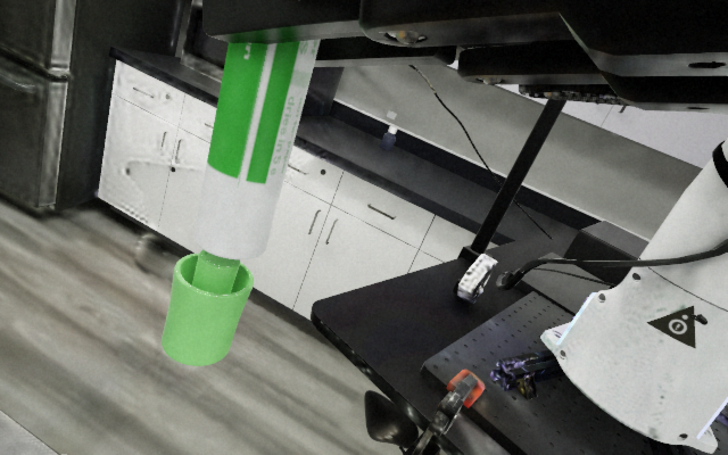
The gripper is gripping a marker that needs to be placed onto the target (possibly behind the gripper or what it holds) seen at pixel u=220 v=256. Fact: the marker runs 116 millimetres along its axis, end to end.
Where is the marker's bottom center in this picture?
(230, 243)
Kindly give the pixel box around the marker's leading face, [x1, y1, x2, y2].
[193, 227, 265, 261]
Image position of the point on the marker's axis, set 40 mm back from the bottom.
(268, 74)
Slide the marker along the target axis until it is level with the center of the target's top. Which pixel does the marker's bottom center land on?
(227, 254)
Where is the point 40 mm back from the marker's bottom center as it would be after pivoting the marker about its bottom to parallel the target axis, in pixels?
(277, 78)
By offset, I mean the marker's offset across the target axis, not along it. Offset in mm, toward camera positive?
-2 mm
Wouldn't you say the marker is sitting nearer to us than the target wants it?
No
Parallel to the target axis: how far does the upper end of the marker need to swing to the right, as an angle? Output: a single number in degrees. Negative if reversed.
3
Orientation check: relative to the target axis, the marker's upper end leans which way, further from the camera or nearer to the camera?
further
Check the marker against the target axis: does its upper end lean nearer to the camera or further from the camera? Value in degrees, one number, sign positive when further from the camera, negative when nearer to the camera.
2
